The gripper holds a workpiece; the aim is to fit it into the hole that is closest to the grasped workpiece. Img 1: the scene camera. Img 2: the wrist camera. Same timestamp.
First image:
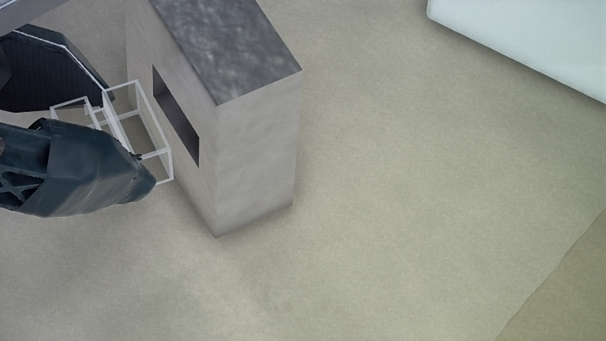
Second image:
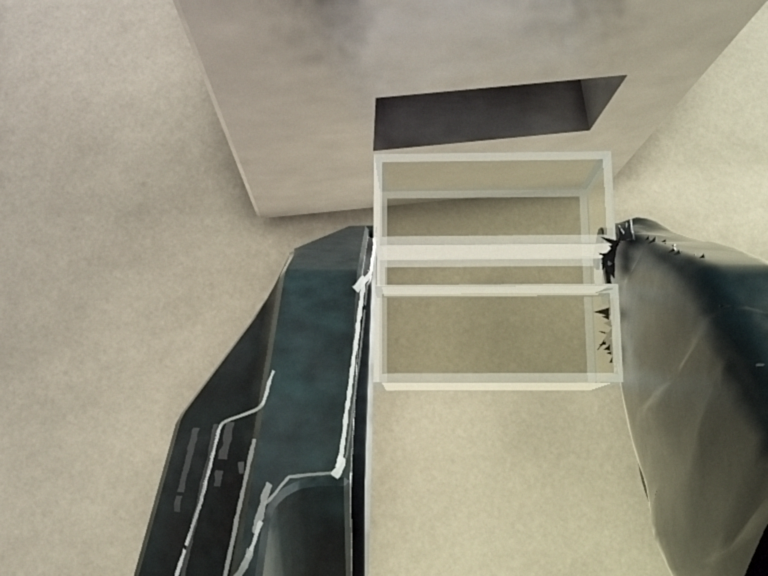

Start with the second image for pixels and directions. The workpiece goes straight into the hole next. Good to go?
Not yet. Swing the workpiece's tail end 7 degrees to the right, pivoting on its leading end. Turn it 4 degrees clockwise, as seen from its tail end. Move the workpiece 1.7 mm to the right and 3.5 mm toward the viewer. Then slide it straight in.
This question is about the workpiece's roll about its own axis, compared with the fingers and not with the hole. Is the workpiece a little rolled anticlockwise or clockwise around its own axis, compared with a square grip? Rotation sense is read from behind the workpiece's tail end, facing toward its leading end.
anticlockwise
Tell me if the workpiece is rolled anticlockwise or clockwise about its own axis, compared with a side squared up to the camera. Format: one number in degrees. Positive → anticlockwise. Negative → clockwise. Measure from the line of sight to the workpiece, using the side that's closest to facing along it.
-5
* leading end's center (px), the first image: (155,129)
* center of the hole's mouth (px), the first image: (175,116)
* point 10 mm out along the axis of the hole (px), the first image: (145,128)
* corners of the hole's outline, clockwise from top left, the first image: (152,63), (199,137), (198,168), (153,95)
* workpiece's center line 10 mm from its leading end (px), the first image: (124,139)
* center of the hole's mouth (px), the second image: (491,115)
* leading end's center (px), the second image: (486,172)
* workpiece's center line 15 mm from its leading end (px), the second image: (489,285)
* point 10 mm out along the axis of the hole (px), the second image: (502,189)
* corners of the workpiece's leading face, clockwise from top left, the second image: (374,154), (610,151), (586,189), (379,191)
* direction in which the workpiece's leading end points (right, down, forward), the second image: [0.00, -0.98, 0.19]
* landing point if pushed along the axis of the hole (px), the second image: (480,128)
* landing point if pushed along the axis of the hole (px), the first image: (174,121)
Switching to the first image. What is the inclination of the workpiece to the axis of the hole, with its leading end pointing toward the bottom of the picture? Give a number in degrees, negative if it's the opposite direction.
5
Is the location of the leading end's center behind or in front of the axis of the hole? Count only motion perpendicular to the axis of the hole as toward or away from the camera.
behind
